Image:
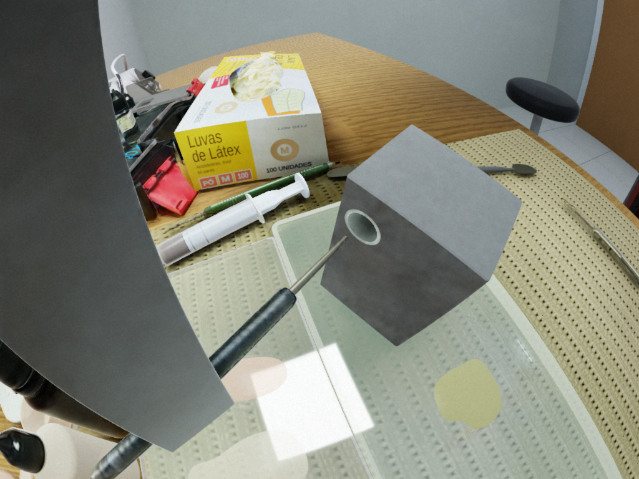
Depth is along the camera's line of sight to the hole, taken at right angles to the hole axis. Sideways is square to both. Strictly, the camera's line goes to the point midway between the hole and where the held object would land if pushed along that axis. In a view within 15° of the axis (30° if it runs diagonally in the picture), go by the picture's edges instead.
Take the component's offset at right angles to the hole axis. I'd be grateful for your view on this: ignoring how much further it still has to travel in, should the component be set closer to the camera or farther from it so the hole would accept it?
closer
